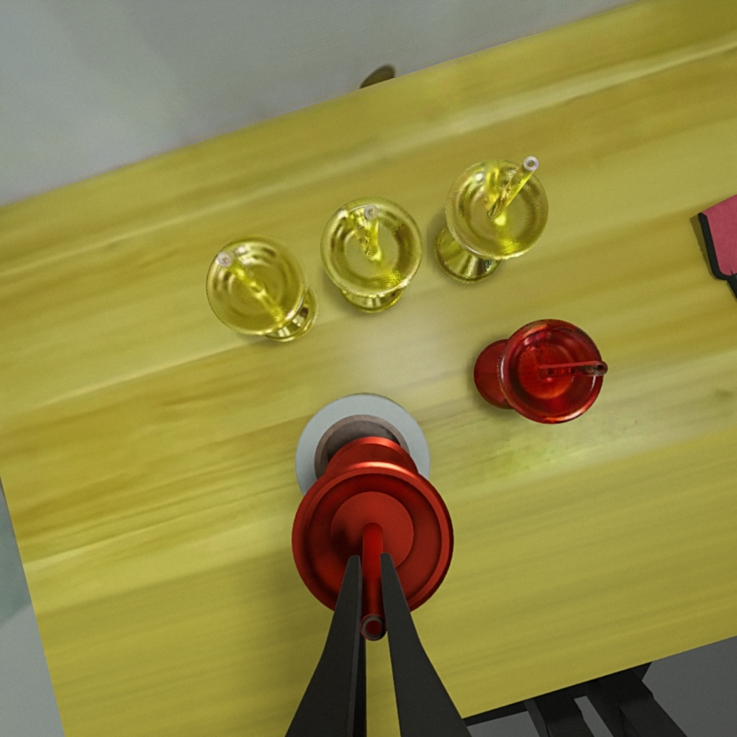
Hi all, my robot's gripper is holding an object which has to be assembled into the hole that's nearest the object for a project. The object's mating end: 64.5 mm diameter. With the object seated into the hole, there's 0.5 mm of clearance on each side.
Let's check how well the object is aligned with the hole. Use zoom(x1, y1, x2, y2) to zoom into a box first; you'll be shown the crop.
zoom(220, 390, 550, 720)
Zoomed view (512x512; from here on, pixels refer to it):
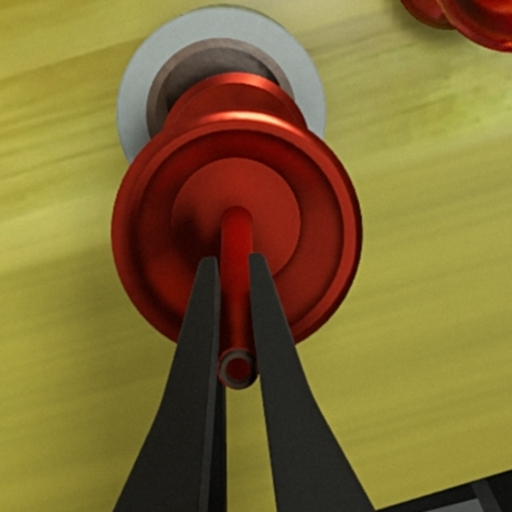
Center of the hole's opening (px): (220, 113)
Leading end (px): (235, 146)
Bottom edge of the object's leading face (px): (235, 221)
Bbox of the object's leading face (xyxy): [161, 72, 309, 220]
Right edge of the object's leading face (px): (310, 146)
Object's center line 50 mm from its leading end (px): (236, 196)
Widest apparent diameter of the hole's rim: 132 px
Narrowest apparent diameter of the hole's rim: 130 px
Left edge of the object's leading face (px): (161, 146)
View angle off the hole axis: 14°
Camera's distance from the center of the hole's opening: 27.2 cm
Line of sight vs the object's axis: 18°
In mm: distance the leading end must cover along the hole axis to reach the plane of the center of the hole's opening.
Unclear from nearly end-on: probably 30 to 58 mm. A look from the side would help.
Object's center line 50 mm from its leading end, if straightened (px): (234, 192)
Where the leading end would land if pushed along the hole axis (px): (236, 125)
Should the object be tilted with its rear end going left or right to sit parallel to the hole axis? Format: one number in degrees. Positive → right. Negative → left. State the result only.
-1
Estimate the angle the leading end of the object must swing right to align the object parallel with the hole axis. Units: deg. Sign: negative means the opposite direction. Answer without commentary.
1
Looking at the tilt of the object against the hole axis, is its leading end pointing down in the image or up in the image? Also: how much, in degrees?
Up, 1°
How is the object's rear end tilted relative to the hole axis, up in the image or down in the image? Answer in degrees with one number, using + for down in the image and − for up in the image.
1
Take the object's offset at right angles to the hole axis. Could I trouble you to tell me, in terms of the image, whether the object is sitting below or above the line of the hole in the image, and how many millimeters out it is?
Below, 6.0 mm
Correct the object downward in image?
No
